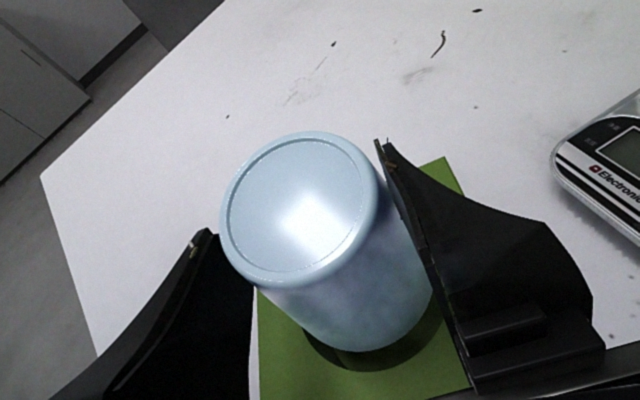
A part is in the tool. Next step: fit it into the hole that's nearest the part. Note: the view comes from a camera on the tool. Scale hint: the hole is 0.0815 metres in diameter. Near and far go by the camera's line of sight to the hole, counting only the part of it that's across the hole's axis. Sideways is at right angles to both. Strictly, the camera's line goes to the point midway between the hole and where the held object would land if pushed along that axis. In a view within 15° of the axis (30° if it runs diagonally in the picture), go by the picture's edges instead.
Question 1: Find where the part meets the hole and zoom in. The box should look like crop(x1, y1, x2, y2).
crop(180, 60, 520, 400)
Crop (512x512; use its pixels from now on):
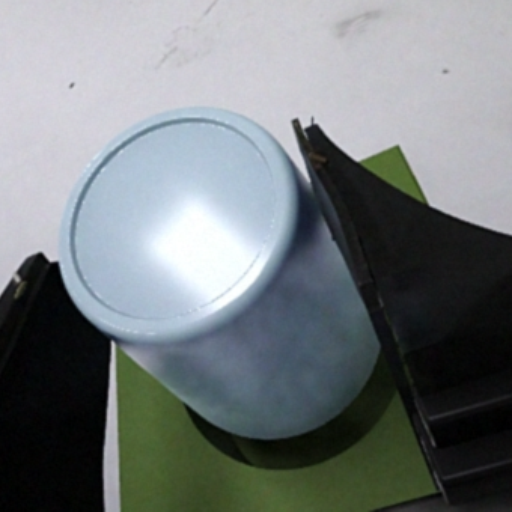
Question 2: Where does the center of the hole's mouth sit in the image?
(281, 338)
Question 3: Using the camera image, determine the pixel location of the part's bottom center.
(265, 316)
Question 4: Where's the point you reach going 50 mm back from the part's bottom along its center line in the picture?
(215, 262)
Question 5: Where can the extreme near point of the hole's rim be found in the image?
(370, 431)
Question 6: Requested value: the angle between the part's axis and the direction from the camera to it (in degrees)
22°
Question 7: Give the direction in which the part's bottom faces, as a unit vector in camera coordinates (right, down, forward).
[0.34, 0.43, 0.84]
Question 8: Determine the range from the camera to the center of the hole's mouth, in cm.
19.6 cm
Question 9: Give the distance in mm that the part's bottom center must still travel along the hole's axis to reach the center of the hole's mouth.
7.3 mm
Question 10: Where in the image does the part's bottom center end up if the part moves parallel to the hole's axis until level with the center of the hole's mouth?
(273, 325)
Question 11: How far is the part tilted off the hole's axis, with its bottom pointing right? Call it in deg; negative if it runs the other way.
0
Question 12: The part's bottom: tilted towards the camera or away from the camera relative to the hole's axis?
Away
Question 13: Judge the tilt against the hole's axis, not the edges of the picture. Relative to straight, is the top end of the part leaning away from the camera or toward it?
It leans 11 degrees toward the camera.
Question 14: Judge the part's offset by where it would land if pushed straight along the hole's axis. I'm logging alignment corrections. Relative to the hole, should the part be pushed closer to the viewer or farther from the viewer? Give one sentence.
It should be pushed closer to the viewer.
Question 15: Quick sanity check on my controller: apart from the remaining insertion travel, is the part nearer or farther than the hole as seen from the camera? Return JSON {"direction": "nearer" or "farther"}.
{"direction": "farther"}
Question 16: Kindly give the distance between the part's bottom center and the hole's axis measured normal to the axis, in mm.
5.8 mm
